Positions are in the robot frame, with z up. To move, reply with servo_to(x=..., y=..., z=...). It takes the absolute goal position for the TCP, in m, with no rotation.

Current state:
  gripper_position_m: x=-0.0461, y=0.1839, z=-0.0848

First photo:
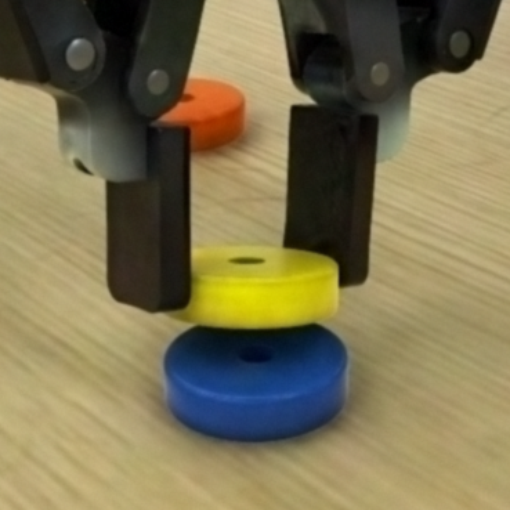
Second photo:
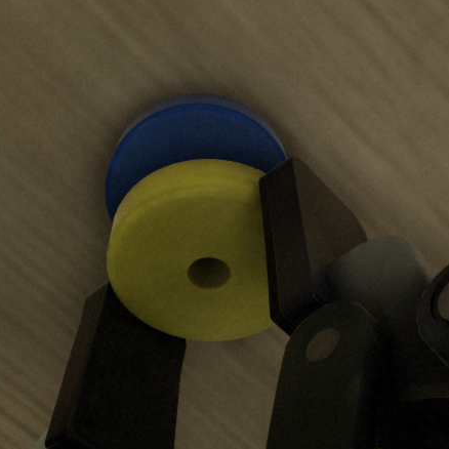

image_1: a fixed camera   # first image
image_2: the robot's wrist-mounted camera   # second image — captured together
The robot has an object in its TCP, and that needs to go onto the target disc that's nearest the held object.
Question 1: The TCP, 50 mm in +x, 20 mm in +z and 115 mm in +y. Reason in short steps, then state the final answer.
Now at x=-0.0461, y=0.1839, z=-0.0848
Move by x=0.0500, y=0.1150, z=0.0200
x: -0.0461 + 0.0500 = 0.0039
y: 0.1839 + 0.1150 = 0.2989
z: -0.0848 + 0.0200 = -0.0648
Final answer: servo_to(x=0.0039, y=0.2989, z=-0.0648)
